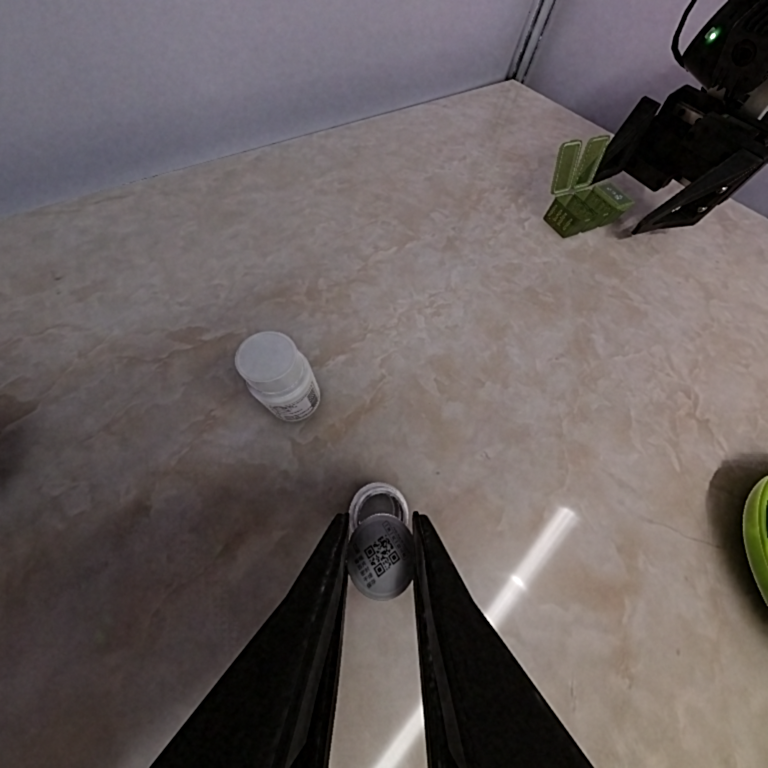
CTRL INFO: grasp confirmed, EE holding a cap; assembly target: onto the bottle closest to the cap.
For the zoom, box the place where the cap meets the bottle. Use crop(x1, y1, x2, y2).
crop(240, 430, 480, 670)
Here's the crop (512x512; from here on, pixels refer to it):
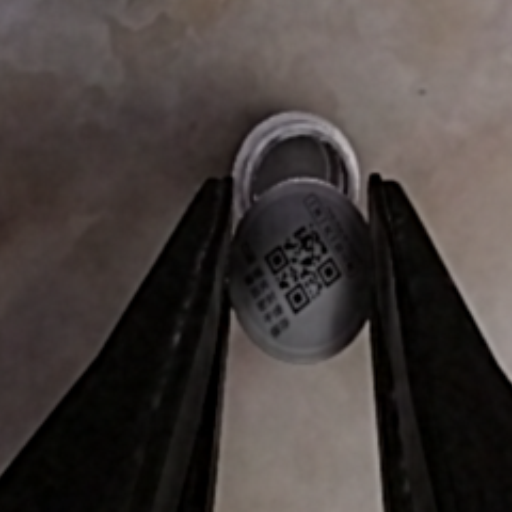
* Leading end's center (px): [303, 259]
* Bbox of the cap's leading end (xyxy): [231, 178, 374, 351]
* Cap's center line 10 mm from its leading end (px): [302, 265]
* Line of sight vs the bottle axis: 7°
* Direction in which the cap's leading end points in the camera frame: [0.00, 0.50, 0.87]
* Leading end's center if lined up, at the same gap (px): [305, 190]
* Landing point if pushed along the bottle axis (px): [301, 253]

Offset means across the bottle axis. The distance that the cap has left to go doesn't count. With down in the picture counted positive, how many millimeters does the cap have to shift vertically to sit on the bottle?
-11 mm

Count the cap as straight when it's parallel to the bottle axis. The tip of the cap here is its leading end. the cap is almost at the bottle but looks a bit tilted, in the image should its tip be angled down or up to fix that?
its tip should be angled up.

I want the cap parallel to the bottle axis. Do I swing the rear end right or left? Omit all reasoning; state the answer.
Right

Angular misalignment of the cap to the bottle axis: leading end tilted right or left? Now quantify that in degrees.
6° right
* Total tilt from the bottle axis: 8°
